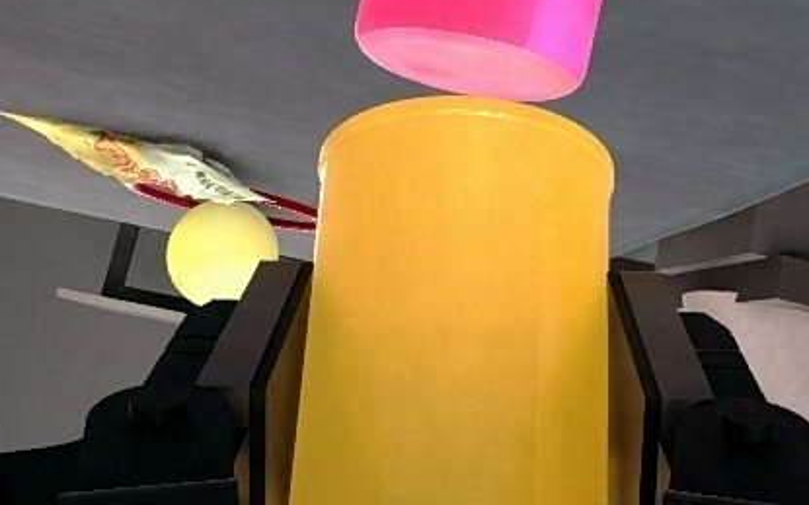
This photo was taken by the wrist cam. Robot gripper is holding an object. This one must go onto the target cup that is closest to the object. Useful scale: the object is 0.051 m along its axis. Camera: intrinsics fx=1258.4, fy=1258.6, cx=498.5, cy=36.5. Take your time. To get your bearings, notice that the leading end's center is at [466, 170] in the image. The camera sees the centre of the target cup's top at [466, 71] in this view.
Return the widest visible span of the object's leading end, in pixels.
293 px

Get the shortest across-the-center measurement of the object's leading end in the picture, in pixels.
136 px

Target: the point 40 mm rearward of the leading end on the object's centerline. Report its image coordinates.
[448, 495]

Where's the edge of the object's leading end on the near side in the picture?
[476, 95]

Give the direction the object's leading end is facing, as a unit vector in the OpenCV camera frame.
[0.04, -0.83, 0.55]

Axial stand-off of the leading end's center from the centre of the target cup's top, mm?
9.7 mm

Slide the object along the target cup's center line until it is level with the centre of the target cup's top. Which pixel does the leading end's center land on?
[481, 97]

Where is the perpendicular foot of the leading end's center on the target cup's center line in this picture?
[450, 149]

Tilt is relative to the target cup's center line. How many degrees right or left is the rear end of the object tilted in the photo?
7° right.

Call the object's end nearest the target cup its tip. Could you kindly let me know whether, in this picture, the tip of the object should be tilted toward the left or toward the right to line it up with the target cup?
The tip should be tilted toward the right.

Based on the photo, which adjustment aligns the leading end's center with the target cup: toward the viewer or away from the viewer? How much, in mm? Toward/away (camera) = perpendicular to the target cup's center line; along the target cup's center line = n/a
Toward, 11.5 mm

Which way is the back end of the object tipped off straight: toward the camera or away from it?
The back end is tipped toward the camera.

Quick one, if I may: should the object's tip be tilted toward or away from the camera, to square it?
Toward

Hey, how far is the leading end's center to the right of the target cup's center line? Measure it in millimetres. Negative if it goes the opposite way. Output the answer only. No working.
+2.5

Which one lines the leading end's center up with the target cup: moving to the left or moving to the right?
Left
